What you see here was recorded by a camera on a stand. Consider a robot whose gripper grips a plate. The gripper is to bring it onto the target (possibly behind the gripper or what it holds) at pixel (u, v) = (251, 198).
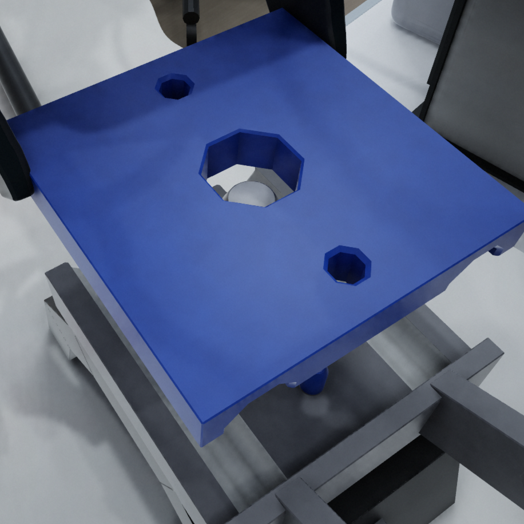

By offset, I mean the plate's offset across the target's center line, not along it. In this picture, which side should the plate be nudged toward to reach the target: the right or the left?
It should be nudged toward the right.
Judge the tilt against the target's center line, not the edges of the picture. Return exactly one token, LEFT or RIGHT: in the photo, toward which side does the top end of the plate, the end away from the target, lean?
RIGHT
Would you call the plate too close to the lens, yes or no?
Yes
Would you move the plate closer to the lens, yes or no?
No
